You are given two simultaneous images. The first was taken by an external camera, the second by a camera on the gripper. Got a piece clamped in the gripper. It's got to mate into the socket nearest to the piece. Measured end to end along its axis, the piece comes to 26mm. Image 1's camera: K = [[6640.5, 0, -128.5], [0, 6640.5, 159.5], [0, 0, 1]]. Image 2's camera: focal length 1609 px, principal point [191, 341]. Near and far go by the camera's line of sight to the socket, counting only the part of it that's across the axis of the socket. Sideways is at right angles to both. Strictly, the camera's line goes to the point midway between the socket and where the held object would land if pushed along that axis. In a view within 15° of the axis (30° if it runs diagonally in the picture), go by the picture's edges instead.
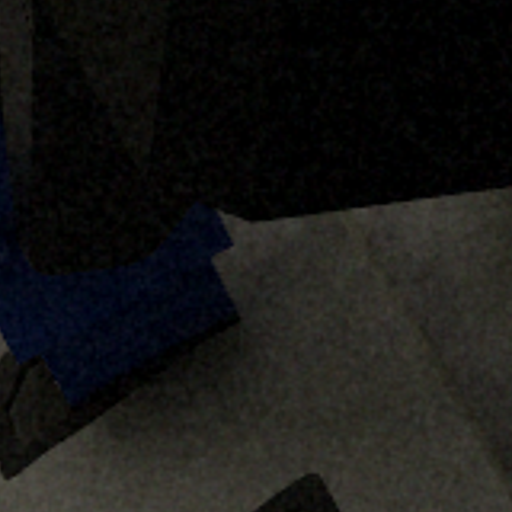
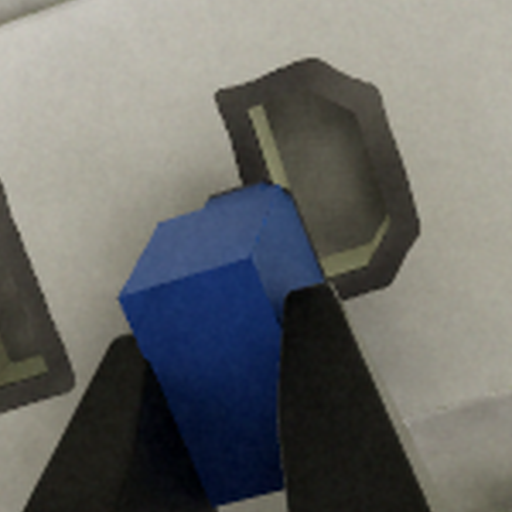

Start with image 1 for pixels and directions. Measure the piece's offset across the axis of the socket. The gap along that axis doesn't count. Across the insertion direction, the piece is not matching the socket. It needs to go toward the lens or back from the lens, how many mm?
Back from the lens, 7.0 mm.
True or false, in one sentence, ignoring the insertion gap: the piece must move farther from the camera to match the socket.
True, it must move farther from the camera.
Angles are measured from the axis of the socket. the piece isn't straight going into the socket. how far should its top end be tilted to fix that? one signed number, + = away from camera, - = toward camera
+7.8°
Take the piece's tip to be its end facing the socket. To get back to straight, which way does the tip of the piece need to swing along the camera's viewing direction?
Toward the camera
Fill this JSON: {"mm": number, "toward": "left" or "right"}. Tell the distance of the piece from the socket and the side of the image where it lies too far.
{"mm": 4.4, "toward": "right"}
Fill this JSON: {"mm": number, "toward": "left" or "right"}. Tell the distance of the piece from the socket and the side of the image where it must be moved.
{"mm": 4.4, "toward": "left"}
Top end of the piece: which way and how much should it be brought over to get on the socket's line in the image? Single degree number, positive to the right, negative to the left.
-8.7°
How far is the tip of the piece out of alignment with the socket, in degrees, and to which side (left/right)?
8.7 degrees, left
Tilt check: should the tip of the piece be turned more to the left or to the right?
right
